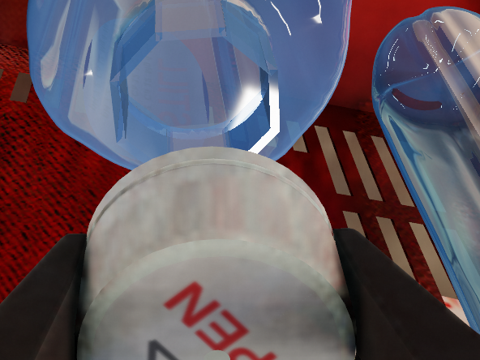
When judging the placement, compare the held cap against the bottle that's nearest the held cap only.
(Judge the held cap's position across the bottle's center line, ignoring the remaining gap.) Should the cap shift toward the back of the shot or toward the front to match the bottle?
Toward the front
